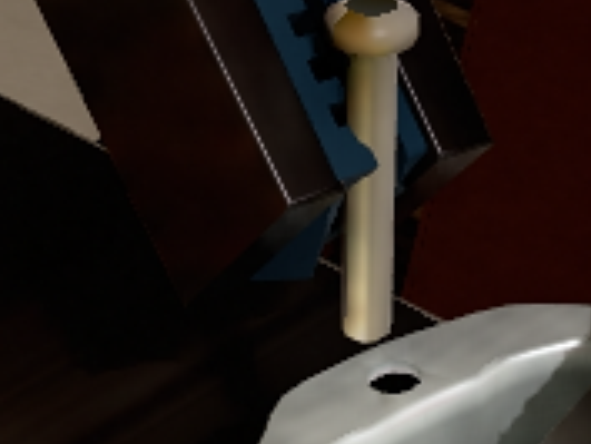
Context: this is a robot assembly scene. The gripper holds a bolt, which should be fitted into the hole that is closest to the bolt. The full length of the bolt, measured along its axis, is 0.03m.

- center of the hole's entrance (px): (394, 377)
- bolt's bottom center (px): (365, 333)
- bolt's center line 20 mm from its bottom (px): (369, 120)
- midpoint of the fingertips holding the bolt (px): (331, 216)
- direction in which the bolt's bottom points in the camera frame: [-0.01, 0.81, 0.59]
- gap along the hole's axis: 2.9 mm
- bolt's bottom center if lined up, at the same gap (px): (392, 349)
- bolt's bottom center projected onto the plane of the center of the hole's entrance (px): (368, 361)
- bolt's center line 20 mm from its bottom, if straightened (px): (350, 128)
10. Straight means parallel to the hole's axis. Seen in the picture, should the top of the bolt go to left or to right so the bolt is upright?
left
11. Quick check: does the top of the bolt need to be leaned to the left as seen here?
Yes.
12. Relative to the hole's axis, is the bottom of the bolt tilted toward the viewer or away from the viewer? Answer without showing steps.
toward
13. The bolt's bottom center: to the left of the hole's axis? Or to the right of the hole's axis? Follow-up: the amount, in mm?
2.1 mm left
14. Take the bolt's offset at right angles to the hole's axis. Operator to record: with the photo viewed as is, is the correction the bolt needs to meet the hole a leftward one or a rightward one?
Rightward
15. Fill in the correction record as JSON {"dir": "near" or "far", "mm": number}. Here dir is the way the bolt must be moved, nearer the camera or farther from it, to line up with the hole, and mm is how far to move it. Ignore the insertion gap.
{"dir": "near", "mm": 2.6}
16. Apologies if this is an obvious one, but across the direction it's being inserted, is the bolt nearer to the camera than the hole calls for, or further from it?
further
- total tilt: 5 deg
